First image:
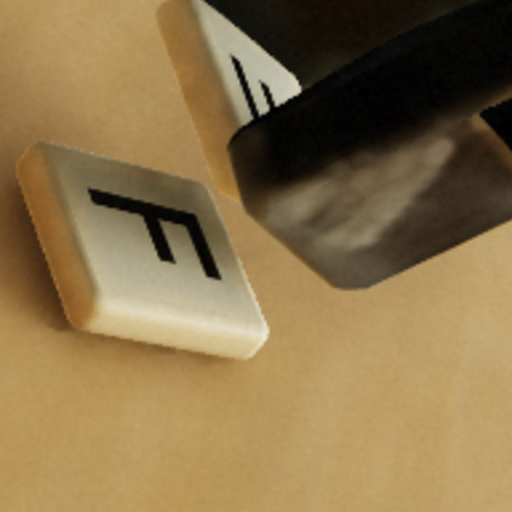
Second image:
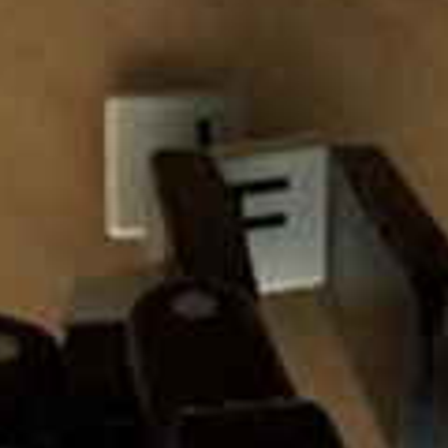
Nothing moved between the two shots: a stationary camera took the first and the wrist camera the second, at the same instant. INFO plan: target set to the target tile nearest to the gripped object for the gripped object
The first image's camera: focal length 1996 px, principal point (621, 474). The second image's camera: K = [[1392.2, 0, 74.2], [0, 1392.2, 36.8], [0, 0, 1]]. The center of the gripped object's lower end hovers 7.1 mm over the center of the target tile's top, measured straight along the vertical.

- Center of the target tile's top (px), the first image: (156, 236)
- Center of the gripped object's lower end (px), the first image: (235, 132)
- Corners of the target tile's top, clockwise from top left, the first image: (30, 130), (212, 179), (278, 338), (92, 301)
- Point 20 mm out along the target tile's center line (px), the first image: (289, 73)
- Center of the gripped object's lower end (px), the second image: (256, 211)
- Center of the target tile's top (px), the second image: (181, 162)
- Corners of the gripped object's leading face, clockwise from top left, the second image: (173, 151), (324, 129), (337, 270), (190, 291)
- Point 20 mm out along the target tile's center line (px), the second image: (227, 155)
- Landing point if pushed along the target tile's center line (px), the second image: (239, 211)
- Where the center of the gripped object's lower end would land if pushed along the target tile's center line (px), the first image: (191, 186)
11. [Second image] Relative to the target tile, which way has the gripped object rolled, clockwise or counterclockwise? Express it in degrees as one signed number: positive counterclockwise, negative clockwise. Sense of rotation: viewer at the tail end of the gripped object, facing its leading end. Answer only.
9
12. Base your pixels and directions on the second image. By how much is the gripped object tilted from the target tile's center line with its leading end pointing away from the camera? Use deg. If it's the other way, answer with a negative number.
9
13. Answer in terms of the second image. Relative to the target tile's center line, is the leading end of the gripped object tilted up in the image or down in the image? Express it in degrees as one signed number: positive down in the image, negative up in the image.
-20
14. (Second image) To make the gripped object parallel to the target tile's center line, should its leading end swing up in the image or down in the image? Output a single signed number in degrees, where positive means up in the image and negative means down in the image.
-20
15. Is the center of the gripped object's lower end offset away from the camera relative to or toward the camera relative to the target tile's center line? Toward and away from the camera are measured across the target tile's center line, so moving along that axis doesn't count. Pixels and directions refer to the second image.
Away
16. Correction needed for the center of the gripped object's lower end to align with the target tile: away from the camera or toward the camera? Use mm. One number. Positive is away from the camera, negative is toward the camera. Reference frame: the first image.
-10
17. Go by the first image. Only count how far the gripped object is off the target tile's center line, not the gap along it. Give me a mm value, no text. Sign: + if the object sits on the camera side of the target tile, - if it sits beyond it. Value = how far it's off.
-10
